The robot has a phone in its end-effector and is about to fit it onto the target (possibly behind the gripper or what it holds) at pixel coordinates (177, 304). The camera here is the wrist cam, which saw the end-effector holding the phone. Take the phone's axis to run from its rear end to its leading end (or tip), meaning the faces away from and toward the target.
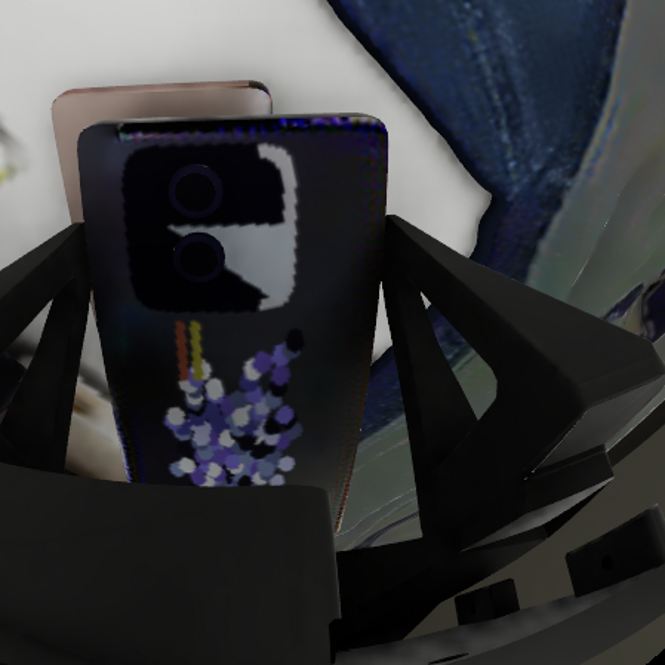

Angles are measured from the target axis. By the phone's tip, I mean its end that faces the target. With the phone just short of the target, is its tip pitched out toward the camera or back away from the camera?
Back away from the camera
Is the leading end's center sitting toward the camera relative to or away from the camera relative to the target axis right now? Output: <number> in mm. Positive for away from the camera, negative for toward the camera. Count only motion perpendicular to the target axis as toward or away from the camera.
-2.7
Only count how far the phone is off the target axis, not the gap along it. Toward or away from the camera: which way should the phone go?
Away from the camera
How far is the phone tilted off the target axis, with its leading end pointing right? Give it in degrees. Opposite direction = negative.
1
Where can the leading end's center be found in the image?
(238, 383)
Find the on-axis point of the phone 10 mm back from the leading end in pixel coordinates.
(238, 403)
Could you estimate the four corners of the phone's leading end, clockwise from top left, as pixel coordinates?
(84, 120), (379, 111), (335, 521), (144, 524)
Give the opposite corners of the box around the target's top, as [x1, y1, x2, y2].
[45, 86, 273, 424]
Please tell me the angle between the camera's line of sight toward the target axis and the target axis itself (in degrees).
42°
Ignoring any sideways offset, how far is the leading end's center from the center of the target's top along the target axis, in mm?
38.5 mm
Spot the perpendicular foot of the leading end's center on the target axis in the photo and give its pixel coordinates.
(165, 383)
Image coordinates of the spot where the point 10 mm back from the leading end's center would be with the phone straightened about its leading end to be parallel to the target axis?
(238, 408)
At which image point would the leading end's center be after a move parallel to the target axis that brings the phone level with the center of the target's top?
(237, 303)
